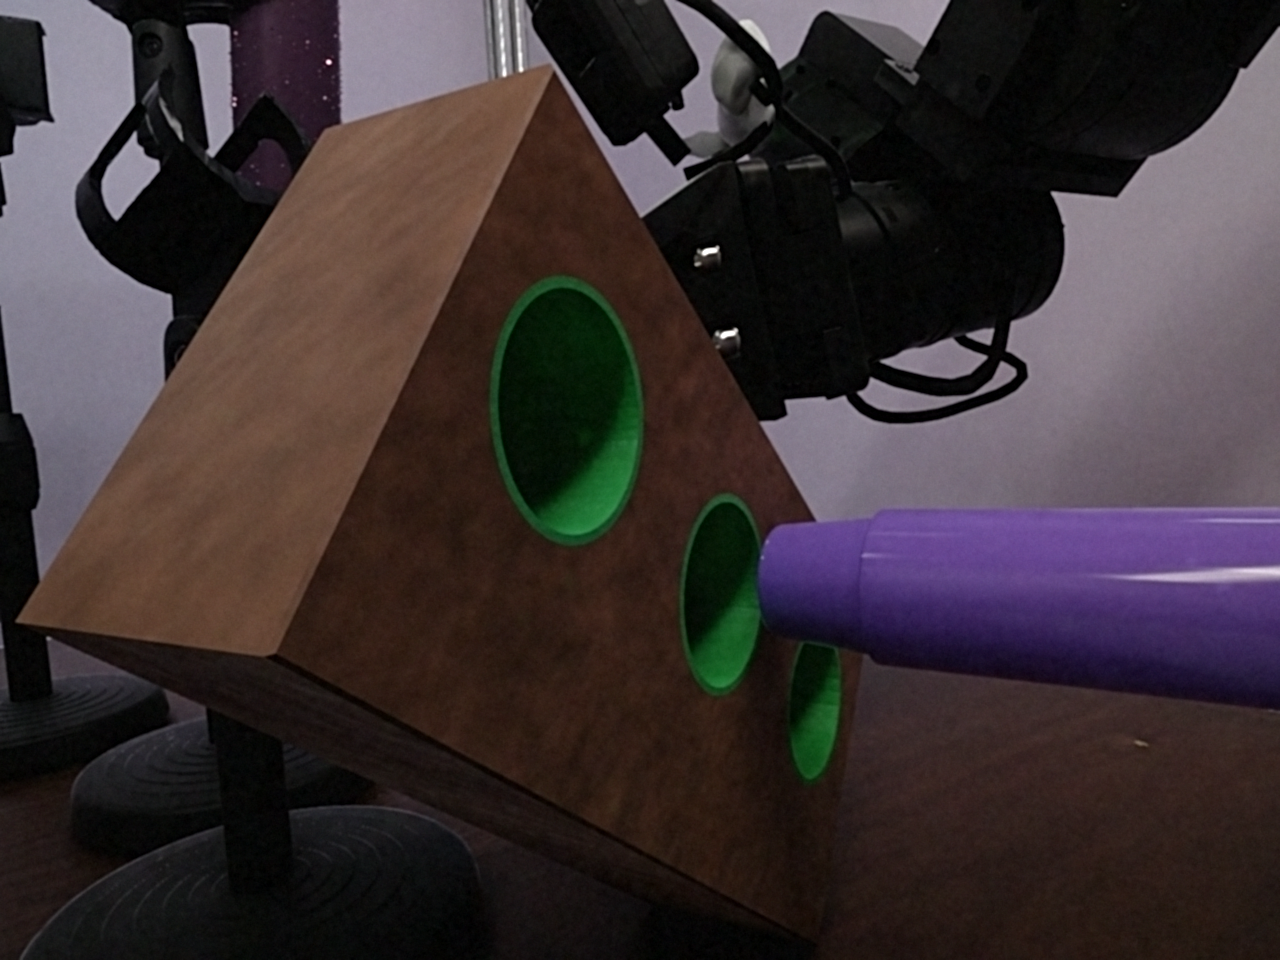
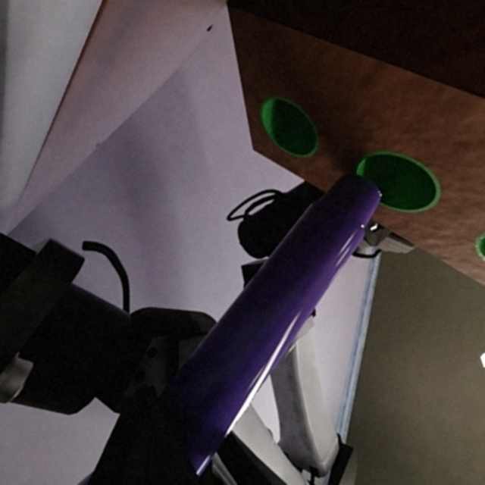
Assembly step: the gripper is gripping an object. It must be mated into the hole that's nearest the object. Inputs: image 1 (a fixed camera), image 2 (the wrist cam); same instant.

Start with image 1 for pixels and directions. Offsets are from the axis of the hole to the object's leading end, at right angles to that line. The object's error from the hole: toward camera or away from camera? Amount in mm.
Away from camera, 14.8 mm.
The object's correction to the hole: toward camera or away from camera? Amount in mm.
Toward camera, 14.8 mm.
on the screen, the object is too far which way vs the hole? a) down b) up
b
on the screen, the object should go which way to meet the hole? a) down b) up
a
